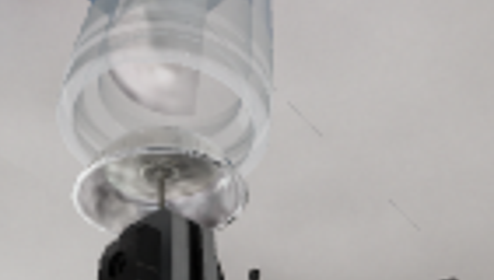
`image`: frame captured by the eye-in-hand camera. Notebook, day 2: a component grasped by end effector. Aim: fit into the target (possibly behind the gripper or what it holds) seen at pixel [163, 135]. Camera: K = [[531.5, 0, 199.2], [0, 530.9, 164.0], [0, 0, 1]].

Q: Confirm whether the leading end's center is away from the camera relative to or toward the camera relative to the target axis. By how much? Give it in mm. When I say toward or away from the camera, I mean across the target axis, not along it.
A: 3.2 mm away
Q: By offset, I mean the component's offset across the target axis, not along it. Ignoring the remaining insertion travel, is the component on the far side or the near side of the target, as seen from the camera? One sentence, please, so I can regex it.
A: It is on the far side.
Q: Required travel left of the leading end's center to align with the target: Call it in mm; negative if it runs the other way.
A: 0.5
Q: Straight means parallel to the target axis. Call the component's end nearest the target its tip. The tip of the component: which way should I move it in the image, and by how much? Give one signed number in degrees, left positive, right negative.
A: -6.5°
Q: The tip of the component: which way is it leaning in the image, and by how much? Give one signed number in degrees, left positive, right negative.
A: 6.5°
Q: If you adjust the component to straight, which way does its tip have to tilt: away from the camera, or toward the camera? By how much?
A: Away from the camera, 3.5 degrees
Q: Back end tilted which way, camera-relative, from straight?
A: Away from the camera.
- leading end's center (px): (161, 158)
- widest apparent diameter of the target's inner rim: 185 px
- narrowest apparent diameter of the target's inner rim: 125 px
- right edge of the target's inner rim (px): (253, 149)
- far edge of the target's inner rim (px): (155, 190)
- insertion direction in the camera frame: [0.06, -0.76, 0.64]
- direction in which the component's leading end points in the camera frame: [-0.04, -0.81, 0.58]
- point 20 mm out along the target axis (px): (154, 190)
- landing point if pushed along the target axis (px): (163, 142)
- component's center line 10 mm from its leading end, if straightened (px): (157, 185)
